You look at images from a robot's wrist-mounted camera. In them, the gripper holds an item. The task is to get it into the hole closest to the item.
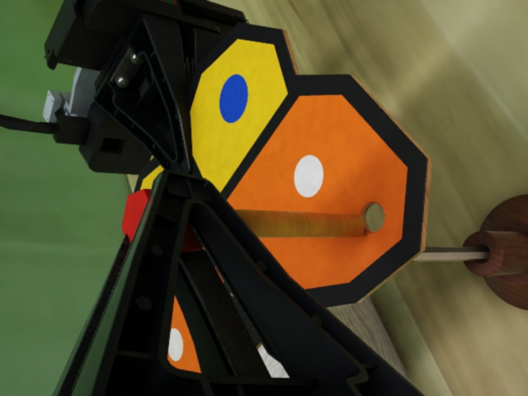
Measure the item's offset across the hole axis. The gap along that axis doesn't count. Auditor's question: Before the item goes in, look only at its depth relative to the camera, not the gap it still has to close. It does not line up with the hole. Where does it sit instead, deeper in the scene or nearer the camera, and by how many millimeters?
Deeper in the scene, 3.8 mm

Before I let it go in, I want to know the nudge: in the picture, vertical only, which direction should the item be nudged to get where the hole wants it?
Up
